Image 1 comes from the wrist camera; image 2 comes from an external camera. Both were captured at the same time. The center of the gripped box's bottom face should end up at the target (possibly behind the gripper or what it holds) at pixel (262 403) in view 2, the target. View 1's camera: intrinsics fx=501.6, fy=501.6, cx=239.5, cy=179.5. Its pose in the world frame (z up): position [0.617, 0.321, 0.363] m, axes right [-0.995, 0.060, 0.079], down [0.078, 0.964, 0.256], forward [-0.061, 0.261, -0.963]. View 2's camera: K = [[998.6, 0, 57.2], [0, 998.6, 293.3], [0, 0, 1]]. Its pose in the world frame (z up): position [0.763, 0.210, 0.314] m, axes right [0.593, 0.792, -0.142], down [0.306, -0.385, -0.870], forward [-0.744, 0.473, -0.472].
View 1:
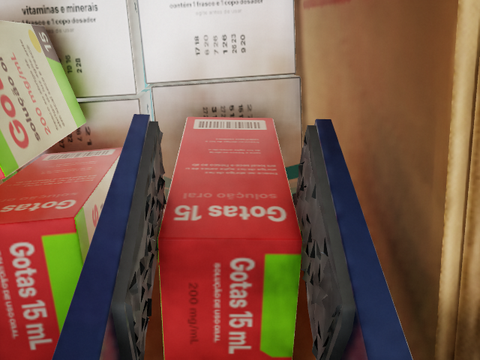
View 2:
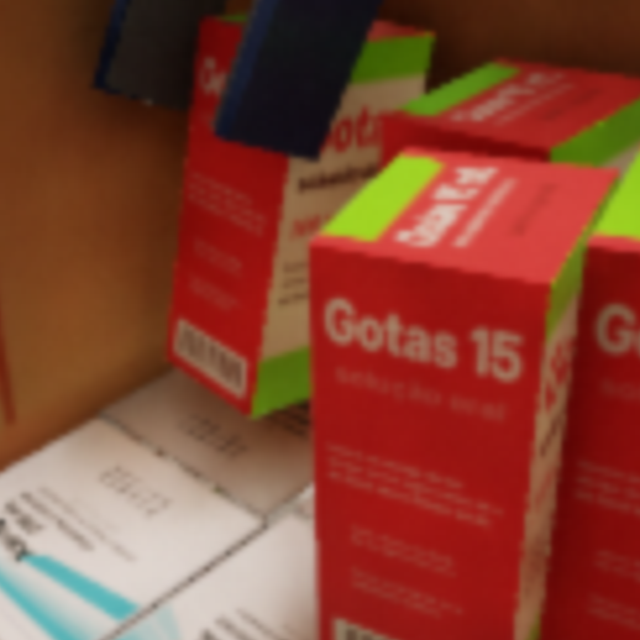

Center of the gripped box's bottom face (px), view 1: (229, 163)
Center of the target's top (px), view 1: (231, 158)
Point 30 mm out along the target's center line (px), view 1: (236, 176)
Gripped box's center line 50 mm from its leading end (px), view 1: (229, 228)
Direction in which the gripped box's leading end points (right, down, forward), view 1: [-0.02, -0.43, 0.90]
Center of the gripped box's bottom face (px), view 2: (263, 369)
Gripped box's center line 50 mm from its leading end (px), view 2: (291, 186)
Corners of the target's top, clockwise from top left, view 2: (96, 412), (261, 317), (439, 395), (265, 519)
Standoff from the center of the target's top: 11.9 mm
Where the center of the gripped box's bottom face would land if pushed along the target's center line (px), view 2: (265, 407)
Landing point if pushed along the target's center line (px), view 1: (227, 157)

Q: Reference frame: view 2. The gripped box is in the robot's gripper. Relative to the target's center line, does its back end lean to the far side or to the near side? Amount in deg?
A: Far side, 5°

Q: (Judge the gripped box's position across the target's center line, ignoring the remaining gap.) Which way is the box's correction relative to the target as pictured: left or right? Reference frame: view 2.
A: Left

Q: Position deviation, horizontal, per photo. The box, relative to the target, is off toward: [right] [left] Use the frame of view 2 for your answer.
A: Right

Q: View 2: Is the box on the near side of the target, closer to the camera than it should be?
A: Yes

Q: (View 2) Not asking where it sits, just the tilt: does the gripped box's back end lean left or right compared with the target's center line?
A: Right

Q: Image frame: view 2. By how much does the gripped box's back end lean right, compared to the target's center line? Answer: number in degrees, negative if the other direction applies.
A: 10

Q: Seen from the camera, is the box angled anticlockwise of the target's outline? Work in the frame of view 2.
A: No

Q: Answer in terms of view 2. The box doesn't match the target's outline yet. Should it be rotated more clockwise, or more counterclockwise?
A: It should be rotated more counterclockwise.

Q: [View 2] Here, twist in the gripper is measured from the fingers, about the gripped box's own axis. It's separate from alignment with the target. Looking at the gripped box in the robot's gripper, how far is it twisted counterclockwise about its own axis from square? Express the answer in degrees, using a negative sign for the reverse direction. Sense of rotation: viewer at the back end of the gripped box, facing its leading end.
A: 1
